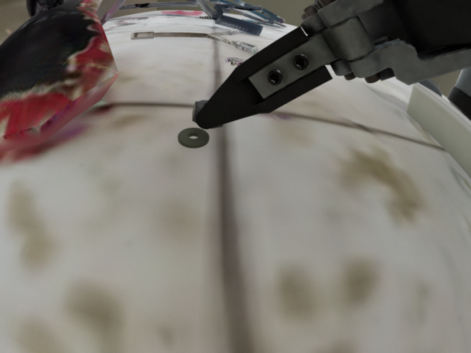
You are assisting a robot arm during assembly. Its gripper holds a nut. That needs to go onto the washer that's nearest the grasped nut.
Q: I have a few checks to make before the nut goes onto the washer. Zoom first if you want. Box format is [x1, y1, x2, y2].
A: [170, 70, 280, 180]
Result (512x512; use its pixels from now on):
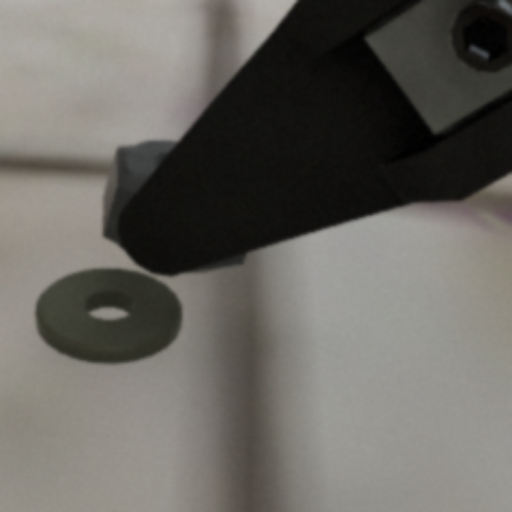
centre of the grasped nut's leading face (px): (169,235)
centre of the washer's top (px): (109,304)
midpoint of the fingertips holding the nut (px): (153,226)
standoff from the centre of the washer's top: 6.9 mm
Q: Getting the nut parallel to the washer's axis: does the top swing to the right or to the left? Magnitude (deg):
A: left, 12 degrees
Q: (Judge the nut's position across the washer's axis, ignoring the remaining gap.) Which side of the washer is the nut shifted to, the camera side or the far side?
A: The far side, 3.5 mm.
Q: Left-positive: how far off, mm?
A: -6.1 mm
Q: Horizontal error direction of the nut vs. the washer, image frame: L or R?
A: R
